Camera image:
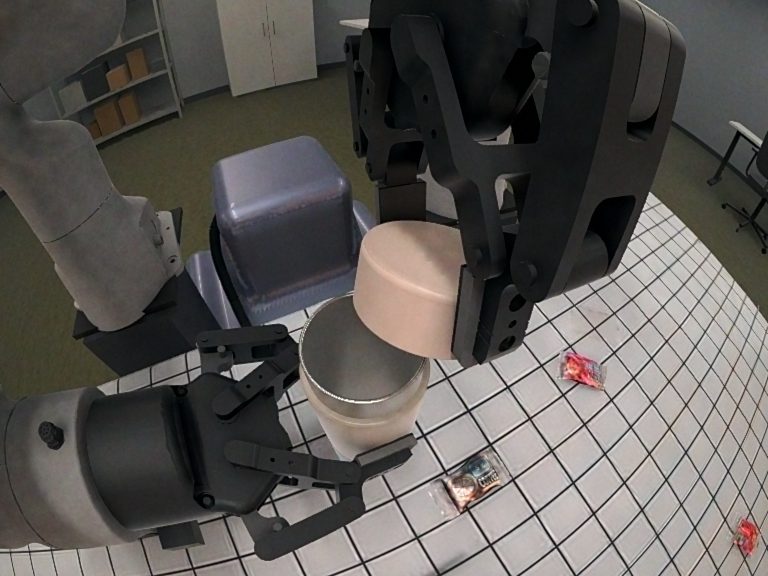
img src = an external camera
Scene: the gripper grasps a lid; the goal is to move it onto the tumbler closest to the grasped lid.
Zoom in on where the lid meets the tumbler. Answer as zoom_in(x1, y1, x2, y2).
zoom_in(240, 70, 610, 440)
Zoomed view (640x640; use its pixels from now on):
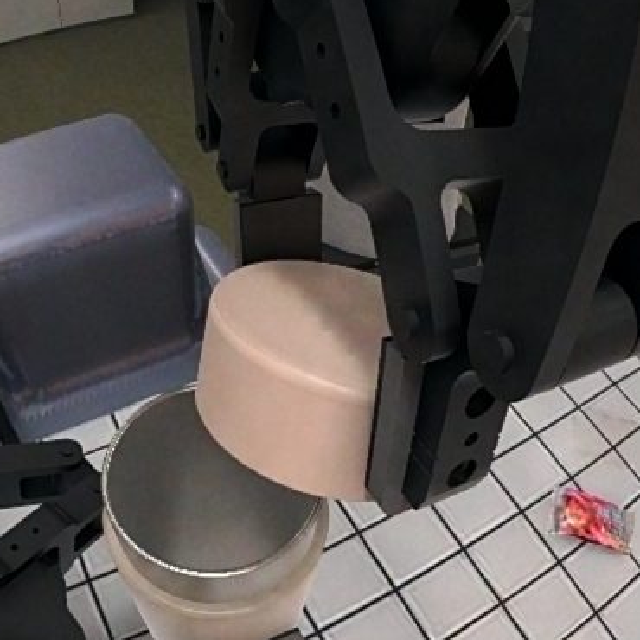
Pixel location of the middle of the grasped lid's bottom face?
(326, 410)
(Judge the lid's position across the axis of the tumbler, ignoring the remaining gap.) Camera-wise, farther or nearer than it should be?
Farther
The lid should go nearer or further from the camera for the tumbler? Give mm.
Nearer, 12 mm.
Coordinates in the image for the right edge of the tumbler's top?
(327, 479)
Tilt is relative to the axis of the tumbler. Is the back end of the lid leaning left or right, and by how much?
Right, 8°
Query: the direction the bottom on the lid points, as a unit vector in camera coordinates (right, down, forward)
[-0.18, 0.83, 0.52]
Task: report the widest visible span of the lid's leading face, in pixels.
262 px
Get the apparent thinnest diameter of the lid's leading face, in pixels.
146 px
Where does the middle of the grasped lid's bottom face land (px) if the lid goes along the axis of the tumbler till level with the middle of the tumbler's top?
(320, 437)
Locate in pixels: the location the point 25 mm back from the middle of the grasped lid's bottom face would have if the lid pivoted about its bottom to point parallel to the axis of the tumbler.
(340, 339)
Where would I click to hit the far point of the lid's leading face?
(317, 346)
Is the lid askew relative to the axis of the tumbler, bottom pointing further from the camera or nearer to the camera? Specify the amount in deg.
Nearer, 19°
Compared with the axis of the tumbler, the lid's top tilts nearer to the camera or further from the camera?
Further
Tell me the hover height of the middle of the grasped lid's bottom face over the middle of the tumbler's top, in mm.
12 mm
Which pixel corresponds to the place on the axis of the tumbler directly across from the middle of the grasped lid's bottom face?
(210, 444)
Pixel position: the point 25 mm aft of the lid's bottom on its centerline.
(353, 318)
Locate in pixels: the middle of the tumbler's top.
(212, 470)
